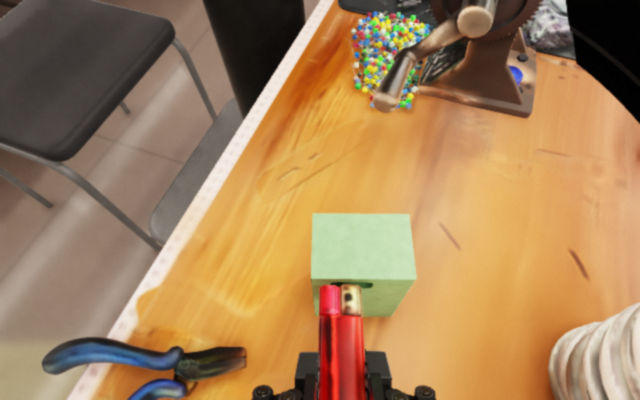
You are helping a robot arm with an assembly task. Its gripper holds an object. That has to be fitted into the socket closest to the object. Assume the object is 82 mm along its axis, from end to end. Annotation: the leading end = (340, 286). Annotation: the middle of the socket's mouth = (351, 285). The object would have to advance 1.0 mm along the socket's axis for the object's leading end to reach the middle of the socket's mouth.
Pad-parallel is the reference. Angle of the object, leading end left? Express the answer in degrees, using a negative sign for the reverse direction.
0
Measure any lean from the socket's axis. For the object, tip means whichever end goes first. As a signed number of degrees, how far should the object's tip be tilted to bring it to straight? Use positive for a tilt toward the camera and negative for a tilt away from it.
+6°
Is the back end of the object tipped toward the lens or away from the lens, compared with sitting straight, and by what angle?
Toward the lens, 6°
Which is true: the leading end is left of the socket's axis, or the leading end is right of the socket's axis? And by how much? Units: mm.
left, 5.7 mm
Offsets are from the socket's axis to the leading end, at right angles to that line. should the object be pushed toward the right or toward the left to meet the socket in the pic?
toward the right
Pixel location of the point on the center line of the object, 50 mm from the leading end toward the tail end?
(341, 396)
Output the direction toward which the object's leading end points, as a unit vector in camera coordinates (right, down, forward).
[0.02, -0.82, 0.58]
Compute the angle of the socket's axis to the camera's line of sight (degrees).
73 degrees
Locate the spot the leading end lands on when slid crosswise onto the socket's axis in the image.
(351, 287)
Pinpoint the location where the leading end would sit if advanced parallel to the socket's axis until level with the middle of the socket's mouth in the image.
(340, 284)
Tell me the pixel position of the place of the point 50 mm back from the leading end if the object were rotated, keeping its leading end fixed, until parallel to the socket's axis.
(341, 397)
